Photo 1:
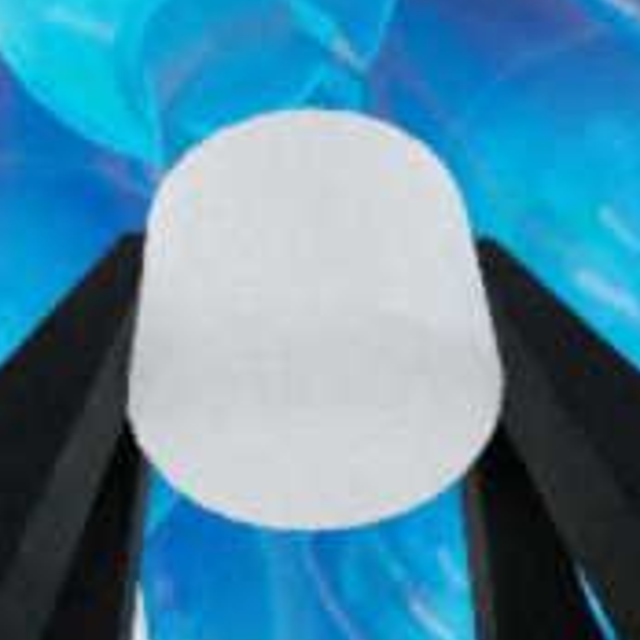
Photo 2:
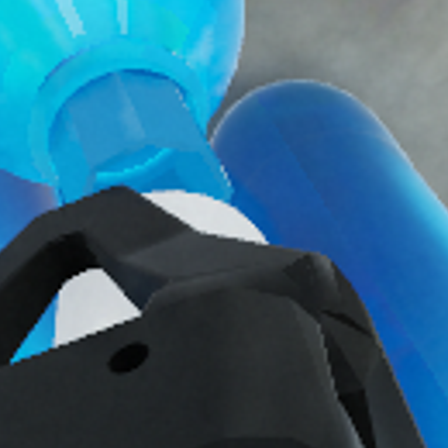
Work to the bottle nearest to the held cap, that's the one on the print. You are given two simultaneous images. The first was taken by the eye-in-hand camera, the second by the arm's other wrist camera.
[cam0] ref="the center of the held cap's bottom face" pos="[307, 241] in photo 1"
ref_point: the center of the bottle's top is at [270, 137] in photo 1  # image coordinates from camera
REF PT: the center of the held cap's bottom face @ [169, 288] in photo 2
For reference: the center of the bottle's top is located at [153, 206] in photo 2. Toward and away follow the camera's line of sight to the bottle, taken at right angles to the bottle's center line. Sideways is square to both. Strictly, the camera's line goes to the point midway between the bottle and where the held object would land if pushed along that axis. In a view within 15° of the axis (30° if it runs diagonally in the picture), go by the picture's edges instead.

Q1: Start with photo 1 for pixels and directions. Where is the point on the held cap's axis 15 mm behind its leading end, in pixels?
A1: [313, 351]
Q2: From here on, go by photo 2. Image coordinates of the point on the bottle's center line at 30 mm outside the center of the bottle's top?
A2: [206, 334]
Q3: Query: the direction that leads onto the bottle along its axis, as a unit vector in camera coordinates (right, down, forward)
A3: [-0.21, -0.46, 0.87]
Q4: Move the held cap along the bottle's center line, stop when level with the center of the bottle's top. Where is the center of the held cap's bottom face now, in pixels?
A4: [139, 213]
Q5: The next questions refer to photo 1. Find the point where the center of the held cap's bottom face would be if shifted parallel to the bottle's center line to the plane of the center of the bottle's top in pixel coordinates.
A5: [271, 156]
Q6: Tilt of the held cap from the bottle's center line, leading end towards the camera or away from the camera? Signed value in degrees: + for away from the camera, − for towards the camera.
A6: -5
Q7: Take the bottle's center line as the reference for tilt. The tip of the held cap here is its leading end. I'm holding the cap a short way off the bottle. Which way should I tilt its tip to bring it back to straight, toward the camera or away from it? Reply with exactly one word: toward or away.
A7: away
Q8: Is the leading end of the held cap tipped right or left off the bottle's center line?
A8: right
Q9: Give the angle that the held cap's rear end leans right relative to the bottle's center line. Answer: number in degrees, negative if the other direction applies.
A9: -13
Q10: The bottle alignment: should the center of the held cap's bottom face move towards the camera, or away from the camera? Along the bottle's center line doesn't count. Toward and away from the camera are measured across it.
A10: towards
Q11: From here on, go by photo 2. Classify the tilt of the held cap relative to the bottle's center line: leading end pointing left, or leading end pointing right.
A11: right
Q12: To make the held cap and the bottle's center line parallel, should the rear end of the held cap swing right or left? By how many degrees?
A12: 10° right
